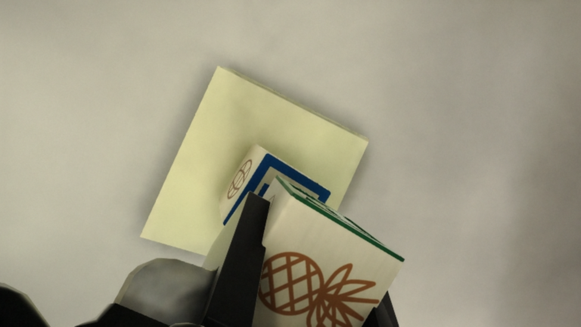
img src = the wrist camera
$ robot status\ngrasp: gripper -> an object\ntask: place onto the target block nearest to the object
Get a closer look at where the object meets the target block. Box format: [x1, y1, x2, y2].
[140, 87, 380, 327]
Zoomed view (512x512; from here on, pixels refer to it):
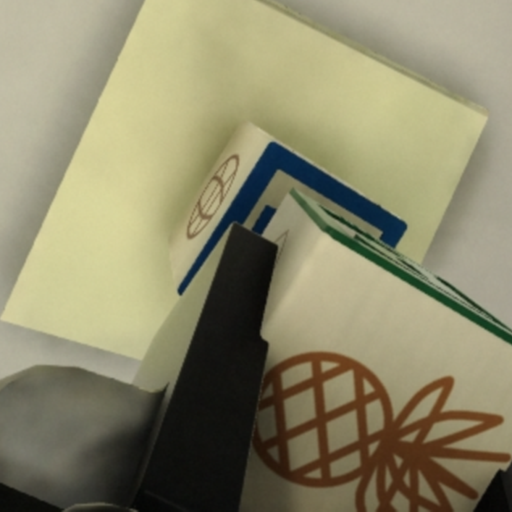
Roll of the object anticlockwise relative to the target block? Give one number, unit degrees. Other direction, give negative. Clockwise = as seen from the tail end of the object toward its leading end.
0
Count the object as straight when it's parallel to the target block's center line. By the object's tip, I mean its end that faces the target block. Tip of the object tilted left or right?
Right
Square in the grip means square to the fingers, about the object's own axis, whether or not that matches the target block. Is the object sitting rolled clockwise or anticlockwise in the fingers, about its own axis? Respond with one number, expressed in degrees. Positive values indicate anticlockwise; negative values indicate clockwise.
-1
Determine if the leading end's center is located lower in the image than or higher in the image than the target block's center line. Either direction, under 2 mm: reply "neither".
Lower
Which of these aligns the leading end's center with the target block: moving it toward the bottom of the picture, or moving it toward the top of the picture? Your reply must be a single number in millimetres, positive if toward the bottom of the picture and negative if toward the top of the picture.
-4.0
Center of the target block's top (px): [298, 258]
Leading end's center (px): [324, 327]
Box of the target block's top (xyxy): [174, 138, 411, 366]
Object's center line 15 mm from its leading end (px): [345, 370]
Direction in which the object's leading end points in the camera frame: [-0.16, -0.09, 0.98]
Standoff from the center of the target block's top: 18.6 mm
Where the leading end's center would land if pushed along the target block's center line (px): [293, 280]
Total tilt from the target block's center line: 9°
